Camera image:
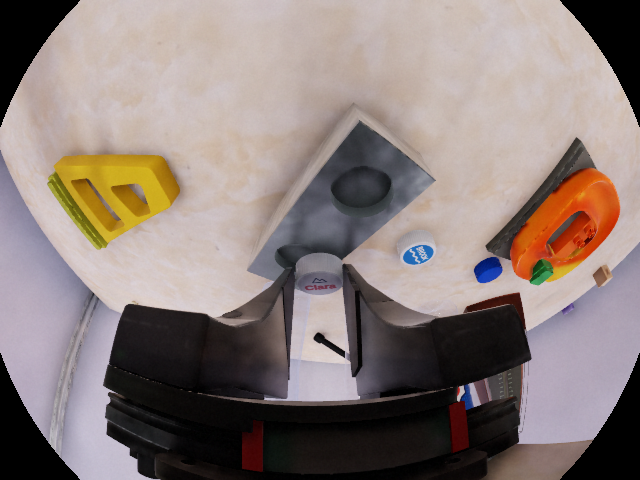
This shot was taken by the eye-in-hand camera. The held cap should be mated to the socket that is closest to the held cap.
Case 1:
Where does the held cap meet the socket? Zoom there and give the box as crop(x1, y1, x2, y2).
crop(250, 180, 410, 340)
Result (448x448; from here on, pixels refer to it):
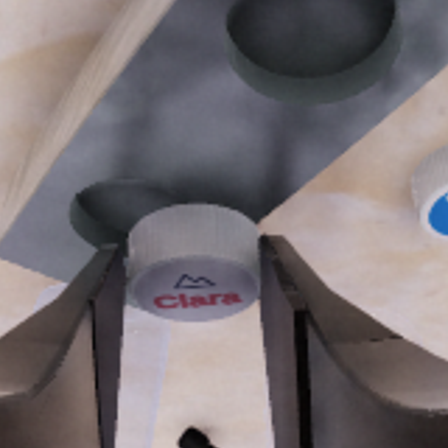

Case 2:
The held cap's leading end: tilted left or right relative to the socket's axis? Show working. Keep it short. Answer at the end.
Leading end at (194, 244)
10 mm back along its center line: (195, 281)
If it were straight, that would be at (192, 281)
The difference has a component of 3.0 px right
At about 4.51 px/mm, that's 3.0 / 4.51 = 0.7 mm
Its tail end leans asin(0.7 / 10) = 4° that way, so its leading end points left
Answer: left

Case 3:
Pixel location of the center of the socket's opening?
(134, 222)

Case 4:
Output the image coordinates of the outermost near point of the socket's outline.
(135, 179)

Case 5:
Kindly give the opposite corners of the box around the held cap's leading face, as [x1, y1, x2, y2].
[128, 203, 260, 278]

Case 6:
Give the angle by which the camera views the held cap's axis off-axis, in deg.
56°

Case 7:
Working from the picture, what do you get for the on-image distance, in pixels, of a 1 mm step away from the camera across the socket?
2.5

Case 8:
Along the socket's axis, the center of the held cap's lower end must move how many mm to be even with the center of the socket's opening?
4.1 mm

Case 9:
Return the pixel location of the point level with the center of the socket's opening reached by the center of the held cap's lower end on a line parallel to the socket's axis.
(195, 229)
